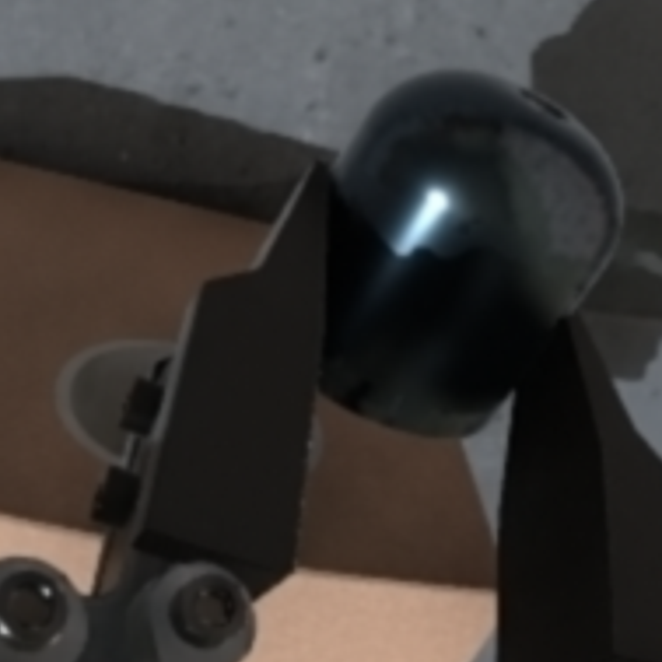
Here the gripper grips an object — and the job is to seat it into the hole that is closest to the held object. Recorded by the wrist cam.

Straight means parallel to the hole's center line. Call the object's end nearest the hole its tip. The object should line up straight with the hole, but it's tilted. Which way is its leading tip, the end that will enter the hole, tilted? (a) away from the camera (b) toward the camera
a
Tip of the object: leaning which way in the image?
Left
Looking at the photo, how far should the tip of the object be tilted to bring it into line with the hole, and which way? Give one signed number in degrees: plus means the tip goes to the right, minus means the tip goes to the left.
10°
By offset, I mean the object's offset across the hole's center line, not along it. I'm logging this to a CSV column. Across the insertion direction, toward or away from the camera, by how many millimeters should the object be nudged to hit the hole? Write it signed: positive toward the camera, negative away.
-2.0
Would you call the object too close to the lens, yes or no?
Yes
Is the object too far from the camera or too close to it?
Too close to the camera, by 2.0 mm.
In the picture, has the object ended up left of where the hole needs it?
No
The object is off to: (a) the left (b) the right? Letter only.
b
